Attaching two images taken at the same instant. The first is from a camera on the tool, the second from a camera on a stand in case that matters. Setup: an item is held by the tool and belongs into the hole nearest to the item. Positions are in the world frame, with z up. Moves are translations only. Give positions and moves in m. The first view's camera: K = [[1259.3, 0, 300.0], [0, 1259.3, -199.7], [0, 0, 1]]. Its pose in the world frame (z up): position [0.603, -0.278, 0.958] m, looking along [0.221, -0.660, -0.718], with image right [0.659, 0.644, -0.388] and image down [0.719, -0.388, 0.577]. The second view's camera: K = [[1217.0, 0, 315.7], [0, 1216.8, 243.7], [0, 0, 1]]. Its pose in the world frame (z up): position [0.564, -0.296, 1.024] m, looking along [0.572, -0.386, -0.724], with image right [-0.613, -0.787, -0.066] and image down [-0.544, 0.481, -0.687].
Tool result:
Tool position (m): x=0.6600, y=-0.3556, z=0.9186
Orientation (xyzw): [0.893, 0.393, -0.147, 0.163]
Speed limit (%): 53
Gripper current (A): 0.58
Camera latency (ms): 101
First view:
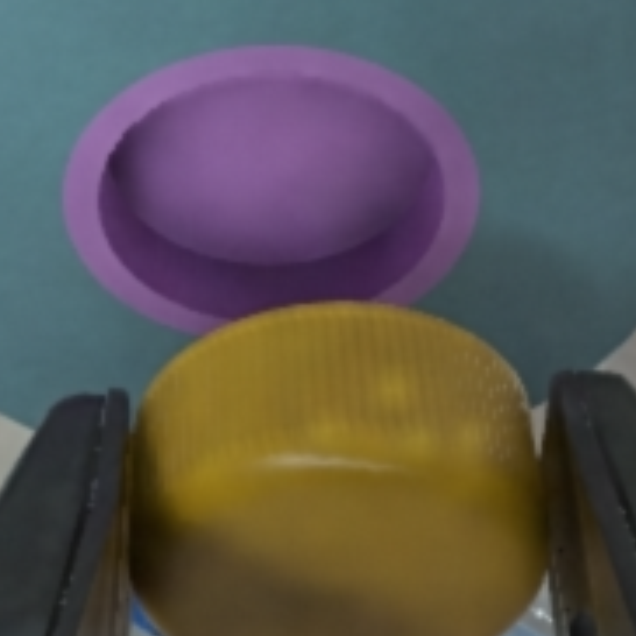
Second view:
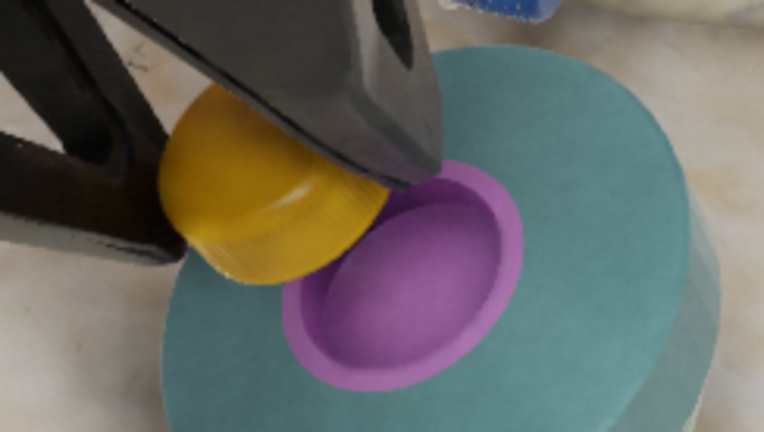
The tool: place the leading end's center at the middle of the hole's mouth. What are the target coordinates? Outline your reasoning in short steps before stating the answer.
Now at x=0.6600, y=-0.3556, z=0.9186
Move by x=-0.0078, y=-0.0100, z=-0.0172
x: 0.6600 - 0.0078 = 0.6522
y: -0.3556 - 0.0100 = -0.3656
z: 0.9186 - 0.0172 = 0.9014
So: x=0.6522, y=-0.3656, z=0.9014
